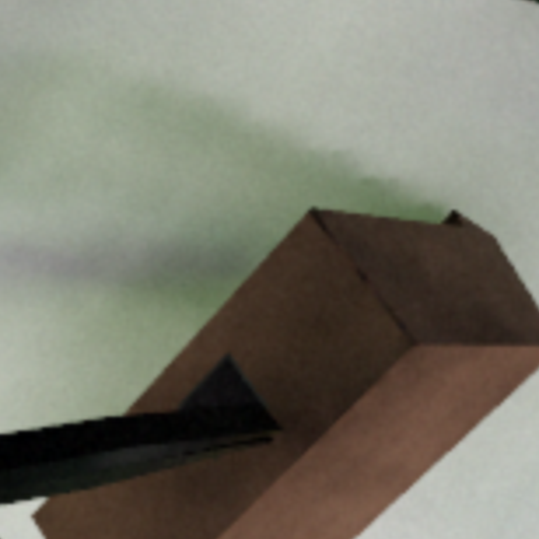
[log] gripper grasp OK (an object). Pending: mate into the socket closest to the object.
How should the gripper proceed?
Swing the object's back end 3.7 degrees toward the top of the picture, pivoting on its leading end. Move the object 0.3 cm toward the top of the picture and 0.8 cm to the far side. Then slide it straight in.
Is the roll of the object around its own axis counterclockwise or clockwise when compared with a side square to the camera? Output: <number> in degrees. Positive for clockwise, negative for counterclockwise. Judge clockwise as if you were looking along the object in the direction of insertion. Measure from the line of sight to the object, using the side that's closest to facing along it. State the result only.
-32.4
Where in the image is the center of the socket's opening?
(221, 406)
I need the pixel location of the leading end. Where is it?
(266, 423)
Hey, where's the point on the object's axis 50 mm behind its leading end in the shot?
(28, 465)
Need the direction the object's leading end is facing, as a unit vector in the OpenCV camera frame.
[0.62, -0.12, 0.78]
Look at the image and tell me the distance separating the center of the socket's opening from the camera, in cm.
23.8 cm
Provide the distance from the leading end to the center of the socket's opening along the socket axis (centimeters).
0.2 cm
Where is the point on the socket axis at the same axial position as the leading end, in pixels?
(214, 406)
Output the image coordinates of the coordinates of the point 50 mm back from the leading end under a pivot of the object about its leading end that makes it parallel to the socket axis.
(21, 436)
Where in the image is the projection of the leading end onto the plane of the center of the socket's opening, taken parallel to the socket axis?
(273, 422)
